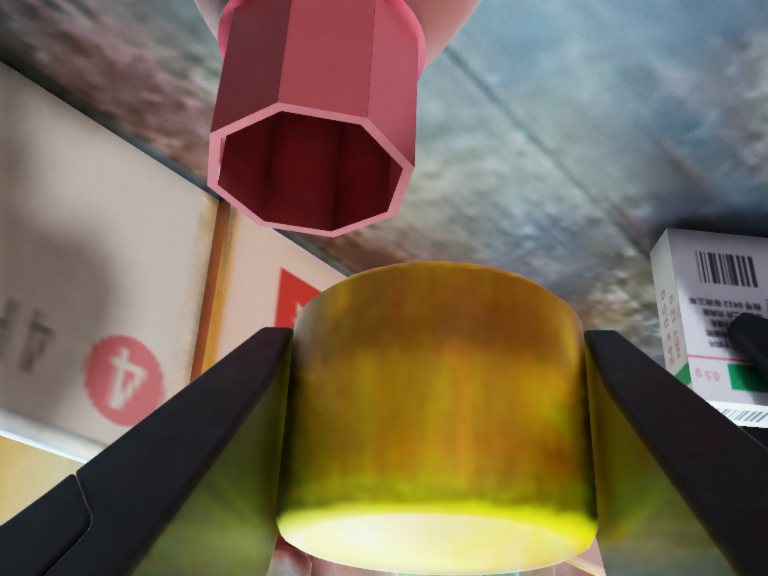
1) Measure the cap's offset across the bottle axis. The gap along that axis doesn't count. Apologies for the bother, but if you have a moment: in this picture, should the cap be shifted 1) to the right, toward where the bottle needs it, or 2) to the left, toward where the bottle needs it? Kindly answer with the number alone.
2

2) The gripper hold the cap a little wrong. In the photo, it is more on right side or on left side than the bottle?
Right side

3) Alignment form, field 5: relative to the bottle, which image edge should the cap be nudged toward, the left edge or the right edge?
Left edge

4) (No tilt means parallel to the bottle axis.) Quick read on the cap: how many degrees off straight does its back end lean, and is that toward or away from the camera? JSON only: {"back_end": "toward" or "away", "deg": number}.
{"back_end": "away", "deg": 3}

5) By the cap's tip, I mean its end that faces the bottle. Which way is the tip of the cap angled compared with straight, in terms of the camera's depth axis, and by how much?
Toward the camera, 3°

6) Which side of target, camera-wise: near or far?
Near.
